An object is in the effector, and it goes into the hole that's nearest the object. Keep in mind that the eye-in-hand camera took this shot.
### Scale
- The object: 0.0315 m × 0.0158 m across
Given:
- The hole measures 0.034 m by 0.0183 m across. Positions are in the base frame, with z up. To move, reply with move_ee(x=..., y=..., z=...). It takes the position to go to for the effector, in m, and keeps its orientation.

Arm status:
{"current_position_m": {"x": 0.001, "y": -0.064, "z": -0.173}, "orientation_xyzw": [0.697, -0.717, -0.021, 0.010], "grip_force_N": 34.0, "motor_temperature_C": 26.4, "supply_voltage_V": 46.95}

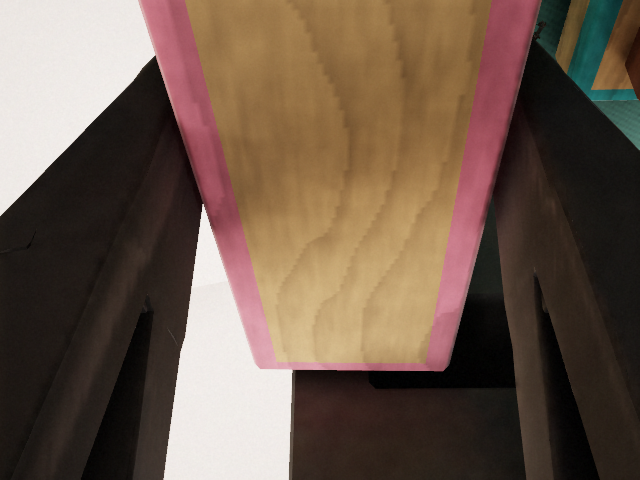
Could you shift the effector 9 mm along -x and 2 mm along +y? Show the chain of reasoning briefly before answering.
Now at {"x": 0.001, "y": -0.064, "z": -0.173}
Move by {"x": -0.009, "y": 0.002, "z": 0.000}
x: 0.001 - 0.009 = -0.008
y: -0.064 + 0.002 = -0.062
z: -0.173 + 0.000 = -0.173
=> move_ee(x=-0.008, y=-0.062, z=-0.173)
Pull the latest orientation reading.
[0.697, -0.717, -0.021, 0.010]
